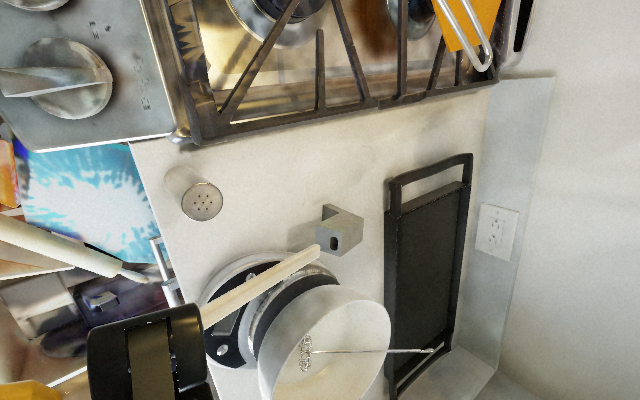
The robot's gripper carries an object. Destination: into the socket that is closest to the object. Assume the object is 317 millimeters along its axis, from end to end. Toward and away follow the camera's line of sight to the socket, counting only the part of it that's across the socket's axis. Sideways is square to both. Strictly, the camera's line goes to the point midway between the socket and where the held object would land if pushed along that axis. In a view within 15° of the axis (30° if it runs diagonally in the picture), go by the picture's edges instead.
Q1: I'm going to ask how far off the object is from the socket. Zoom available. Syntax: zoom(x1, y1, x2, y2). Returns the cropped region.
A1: zoom(270, 200, 370, 300)
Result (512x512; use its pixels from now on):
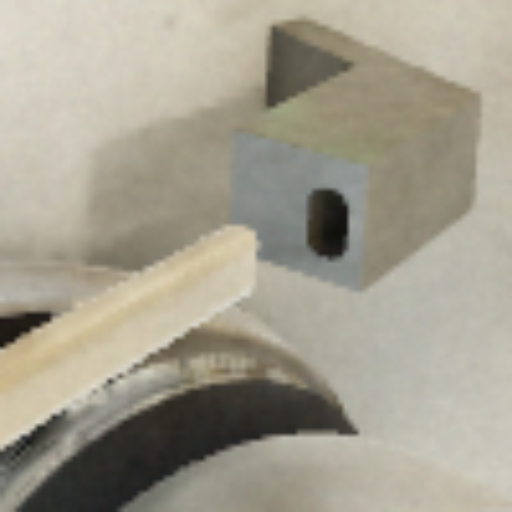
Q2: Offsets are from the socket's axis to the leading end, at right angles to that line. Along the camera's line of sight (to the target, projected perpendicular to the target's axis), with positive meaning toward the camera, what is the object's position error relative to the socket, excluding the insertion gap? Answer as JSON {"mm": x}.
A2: {"mm": -6.3}
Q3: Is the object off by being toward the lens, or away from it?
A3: Away from the lens, 6.3 mm.
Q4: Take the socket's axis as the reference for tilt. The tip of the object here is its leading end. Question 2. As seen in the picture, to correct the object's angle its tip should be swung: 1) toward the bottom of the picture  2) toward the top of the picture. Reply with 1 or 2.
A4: 2
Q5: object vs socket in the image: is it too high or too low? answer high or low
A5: high
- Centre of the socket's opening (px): (327, 223)
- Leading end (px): (246, 255)
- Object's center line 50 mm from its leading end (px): (88, 344)
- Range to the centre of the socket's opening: 32.2 cm
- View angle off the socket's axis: 38°
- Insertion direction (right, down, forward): [0.55, -0.21, 0.81]
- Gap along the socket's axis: 20.9 mm
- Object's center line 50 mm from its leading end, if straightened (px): (90, 352)
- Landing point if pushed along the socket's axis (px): (299, 221)
